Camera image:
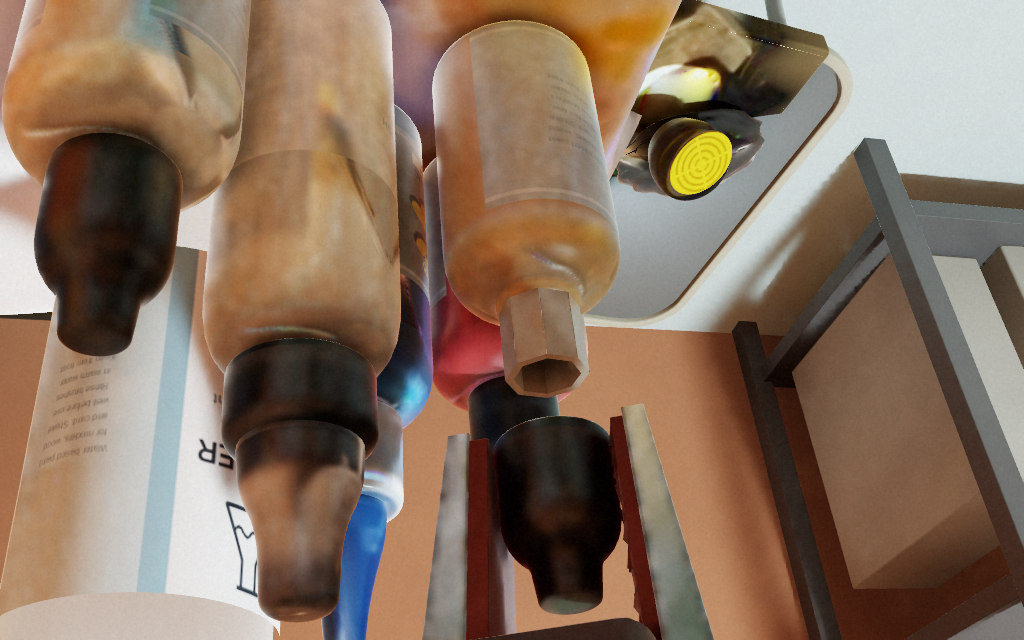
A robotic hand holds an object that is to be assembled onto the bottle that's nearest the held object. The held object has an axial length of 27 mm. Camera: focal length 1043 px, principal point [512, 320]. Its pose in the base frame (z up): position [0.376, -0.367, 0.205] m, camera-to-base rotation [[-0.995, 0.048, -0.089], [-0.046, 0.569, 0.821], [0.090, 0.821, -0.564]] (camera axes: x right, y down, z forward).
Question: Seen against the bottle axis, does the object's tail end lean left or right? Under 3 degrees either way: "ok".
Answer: ok
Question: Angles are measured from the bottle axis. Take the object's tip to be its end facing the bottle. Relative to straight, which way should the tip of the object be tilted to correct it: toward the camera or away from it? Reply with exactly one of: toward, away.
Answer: toward
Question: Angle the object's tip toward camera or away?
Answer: toward
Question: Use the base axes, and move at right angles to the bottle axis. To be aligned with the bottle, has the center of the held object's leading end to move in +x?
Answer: No
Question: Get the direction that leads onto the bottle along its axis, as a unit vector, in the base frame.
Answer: [0.00, 0.00, -1.00]
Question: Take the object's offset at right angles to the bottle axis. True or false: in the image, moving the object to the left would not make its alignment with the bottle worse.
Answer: False
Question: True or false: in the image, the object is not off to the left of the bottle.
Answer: False
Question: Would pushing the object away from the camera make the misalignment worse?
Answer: No
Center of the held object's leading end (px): [551, 445]
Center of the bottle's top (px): [547, 376]
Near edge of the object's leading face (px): [547, 415]
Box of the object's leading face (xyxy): [493, 414, 610, 474]
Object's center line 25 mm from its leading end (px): [568, 590]
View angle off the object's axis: 60 degrees
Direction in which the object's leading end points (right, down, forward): [-0.08, -0.80, 0.60]
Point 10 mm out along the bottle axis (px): [553, 426]
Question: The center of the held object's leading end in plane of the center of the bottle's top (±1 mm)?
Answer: No
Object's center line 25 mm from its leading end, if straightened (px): [570, 592]
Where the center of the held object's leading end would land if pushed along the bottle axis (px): [541, 362]
